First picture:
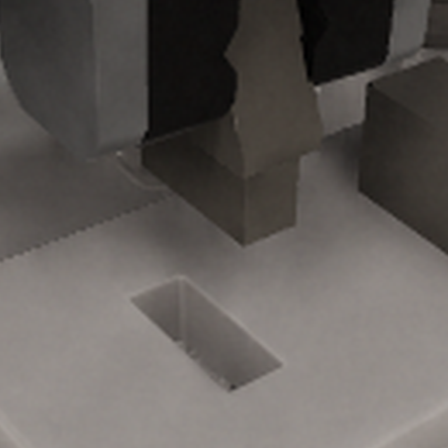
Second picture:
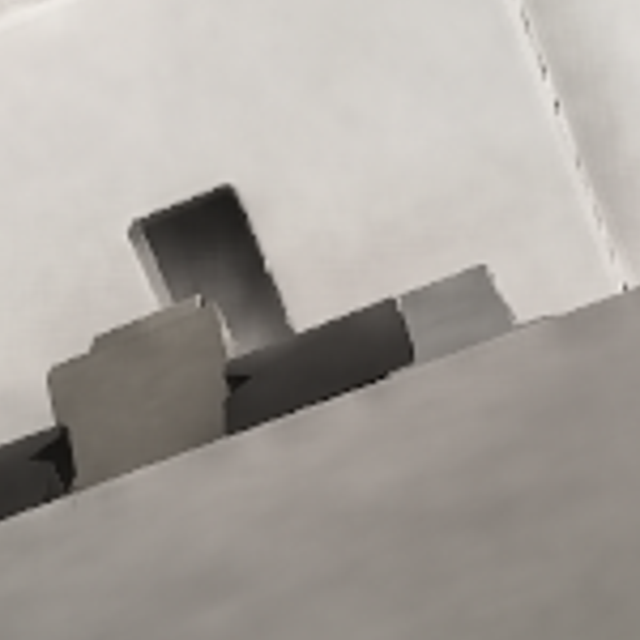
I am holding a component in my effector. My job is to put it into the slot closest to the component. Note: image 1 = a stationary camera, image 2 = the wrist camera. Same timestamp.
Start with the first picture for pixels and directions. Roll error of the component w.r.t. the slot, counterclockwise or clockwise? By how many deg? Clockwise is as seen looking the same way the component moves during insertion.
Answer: 0°
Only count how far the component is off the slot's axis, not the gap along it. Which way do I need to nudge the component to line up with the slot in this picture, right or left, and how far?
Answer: Left, 1.2 mm
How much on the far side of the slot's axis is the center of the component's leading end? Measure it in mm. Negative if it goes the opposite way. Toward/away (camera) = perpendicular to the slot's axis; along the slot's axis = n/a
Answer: 3.4
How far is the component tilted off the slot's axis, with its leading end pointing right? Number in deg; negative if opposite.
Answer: 0
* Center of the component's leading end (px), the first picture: (216, 194)
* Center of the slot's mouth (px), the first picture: (204, 329)
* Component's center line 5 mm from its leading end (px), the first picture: (217, 153)
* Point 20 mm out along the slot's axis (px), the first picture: (204, 179)
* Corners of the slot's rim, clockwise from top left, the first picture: (127, 297), (182, 273), (285, 363), (228, 391)
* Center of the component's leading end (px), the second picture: (206, 455)
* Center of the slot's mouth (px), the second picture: (235, 340)
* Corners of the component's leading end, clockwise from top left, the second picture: (91, 337), (199, 293), (317, 569), (213, 610)
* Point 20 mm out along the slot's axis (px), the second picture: (242, 424)
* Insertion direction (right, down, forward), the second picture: [-0.05, -0.26, 0.96]
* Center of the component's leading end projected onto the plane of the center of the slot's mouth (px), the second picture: (204, 385)
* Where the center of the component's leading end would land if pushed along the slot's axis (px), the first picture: (215, 310)
